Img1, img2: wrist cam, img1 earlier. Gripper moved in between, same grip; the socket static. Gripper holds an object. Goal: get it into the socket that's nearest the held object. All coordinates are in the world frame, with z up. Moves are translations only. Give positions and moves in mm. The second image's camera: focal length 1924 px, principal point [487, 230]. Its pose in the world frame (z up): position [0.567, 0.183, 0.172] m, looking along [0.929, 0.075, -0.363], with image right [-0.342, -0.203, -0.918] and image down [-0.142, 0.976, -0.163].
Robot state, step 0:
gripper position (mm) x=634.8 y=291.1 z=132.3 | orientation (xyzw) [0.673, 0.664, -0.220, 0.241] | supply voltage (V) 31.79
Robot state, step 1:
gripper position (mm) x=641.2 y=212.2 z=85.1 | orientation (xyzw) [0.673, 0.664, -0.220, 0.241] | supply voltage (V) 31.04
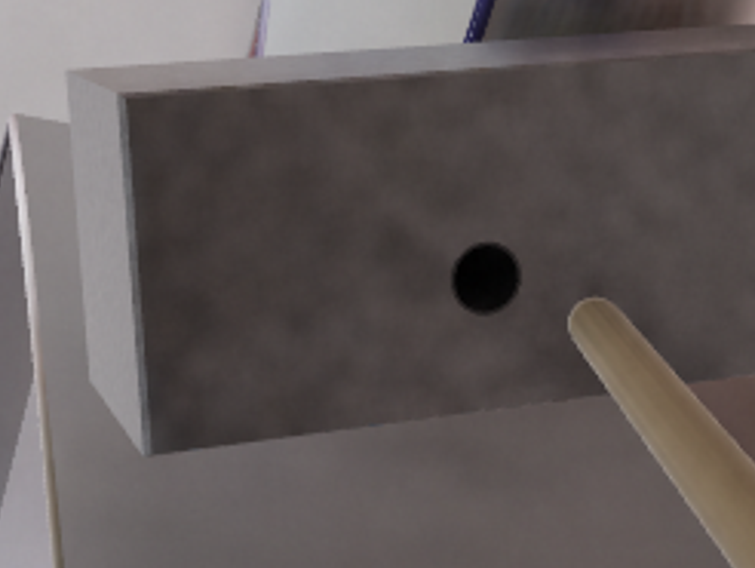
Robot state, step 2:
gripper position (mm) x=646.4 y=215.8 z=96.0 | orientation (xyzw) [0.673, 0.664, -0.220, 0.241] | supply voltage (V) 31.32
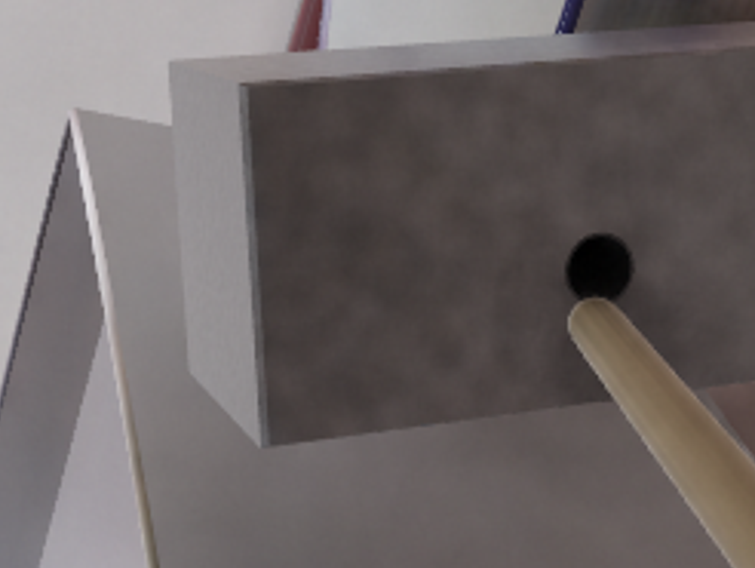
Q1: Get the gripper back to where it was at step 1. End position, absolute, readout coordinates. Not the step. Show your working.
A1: Now at x=646.4 y=215.8 z=96.0
Move by x=-5.2 y=-3.6 z=-10.9
x: 646.4 - 5.2 = 641.2
y: 215.8 - 3.6 = 212.2
z: 96.0 - 10.9 = 85.1
Answer: x=641.2 y=212.2 z=85.1

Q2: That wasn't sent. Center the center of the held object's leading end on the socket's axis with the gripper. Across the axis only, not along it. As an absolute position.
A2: x=646.4 y=211.6 z=90.9
